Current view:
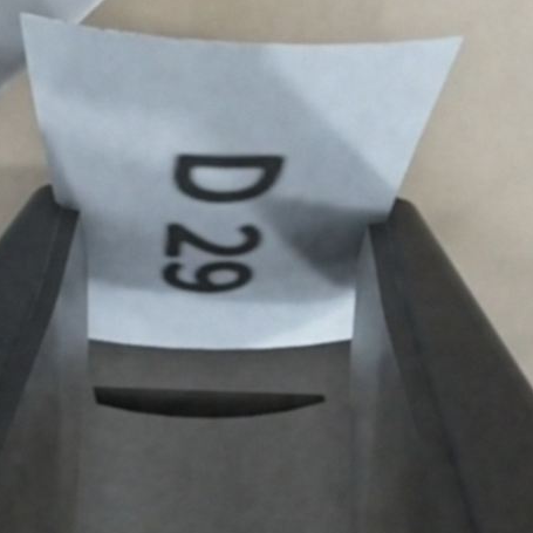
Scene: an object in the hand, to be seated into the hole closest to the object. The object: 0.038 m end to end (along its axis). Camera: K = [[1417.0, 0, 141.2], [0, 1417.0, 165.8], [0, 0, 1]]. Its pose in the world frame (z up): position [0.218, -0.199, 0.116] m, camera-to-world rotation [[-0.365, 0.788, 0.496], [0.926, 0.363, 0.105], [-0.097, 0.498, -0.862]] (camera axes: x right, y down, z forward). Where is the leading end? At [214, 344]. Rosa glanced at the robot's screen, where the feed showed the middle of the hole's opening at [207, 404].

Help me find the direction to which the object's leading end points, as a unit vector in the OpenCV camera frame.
[0.01, 0.47, 0.88]
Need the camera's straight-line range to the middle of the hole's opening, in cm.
11.9 cm
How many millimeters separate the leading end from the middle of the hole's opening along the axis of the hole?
22.8 mm
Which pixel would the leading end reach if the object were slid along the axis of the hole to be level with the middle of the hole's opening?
[224, 449]
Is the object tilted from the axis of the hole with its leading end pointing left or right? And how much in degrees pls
left, 4°
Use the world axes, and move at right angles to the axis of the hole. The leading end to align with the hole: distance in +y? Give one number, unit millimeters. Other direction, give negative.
-2.2
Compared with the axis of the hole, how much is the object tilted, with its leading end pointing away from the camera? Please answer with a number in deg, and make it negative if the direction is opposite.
1
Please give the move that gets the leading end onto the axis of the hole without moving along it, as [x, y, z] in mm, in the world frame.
[-1.2, -2.2, -3.2]
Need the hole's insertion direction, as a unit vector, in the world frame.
[0.78, 0.34, -0.52]
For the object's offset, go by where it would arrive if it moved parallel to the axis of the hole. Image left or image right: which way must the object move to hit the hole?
Image left
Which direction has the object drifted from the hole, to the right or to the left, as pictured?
It has drifted to the right.
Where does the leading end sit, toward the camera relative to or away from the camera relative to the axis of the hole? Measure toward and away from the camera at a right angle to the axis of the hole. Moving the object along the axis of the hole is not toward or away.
toward
